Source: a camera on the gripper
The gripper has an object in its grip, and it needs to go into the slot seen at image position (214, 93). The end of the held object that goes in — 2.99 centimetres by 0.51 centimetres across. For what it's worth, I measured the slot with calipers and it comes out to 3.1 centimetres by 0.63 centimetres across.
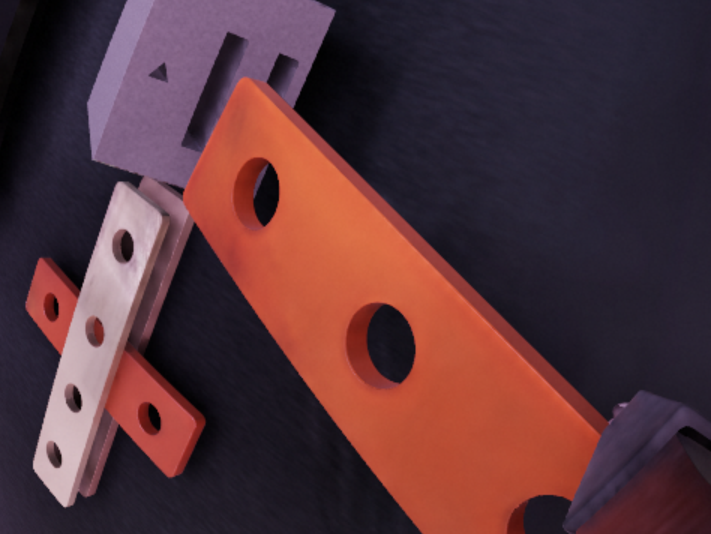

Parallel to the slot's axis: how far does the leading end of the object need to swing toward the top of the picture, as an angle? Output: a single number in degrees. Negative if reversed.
-18
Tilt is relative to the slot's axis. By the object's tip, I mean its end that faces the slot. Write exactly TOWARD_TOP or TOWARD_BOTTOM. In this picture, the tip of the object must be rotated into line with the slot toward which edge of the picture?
TOWARD_BOTTOM
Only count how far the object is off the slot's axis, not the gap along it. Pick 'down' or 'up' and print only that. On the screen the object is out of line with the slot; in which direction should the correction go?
up
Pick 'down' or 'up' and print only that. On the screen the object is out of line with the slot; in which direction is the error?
down
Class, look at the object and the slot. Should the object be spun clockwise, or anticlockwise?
clockwise
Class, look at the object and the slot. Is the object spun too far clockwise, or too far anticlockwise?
anticlockwise
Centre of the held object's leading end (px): (219, 140)
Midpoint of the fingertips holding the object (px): (580, 516)
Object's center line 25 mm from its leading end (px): (283, 220)
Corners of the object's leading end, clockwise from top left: (241, 73), (262, 78), (200, 200), (179, 198)
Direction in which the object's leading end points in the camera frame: [-0.55, -0.55, 0.63]
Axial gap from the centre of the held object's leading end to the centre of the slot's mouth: 34.3 mm
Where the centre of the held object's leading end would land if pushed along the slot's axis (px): (188, 98)
